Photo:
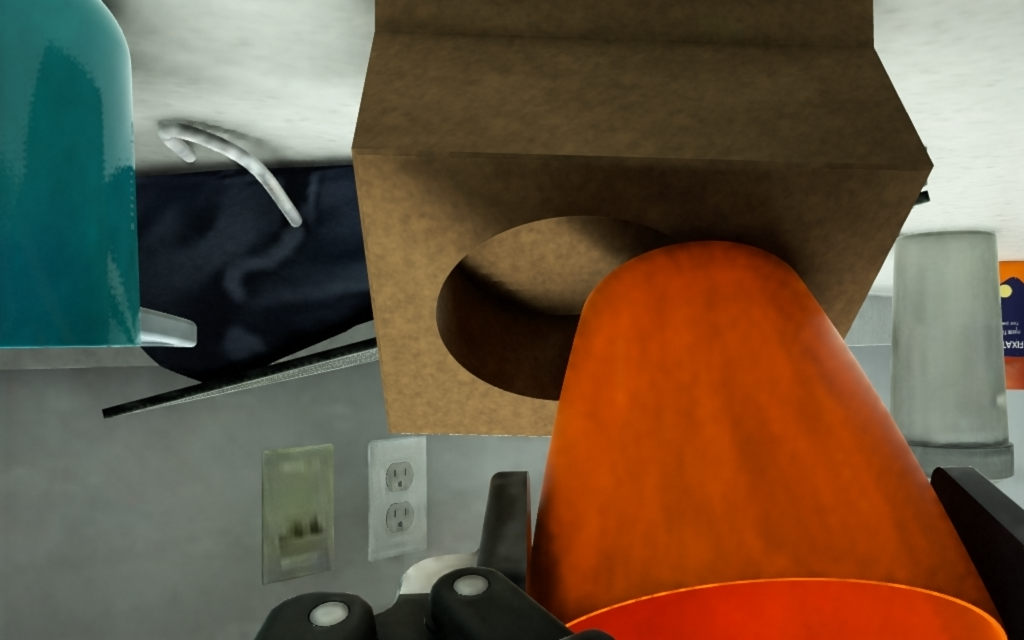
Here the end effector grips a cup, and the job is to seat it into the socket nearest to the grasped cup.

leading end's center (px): (691, 318)
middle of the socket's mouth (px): (575, 319)
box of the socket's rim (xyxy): [436, 215, 716, 401]
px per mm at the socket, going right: 4.3
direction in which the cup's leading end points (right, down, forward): [0.01, -0.75, 0.66]
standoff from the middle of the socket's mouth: 2.0 mm
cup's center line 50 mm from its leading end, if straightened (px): (727, 518)
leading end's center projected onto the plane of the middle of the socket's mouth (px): (690, 312)

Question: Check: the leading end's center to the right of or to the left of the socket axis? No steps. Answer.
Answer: right

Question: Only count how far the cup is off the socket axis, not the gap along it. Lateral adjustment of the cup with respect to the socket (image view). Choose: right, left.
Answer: Left
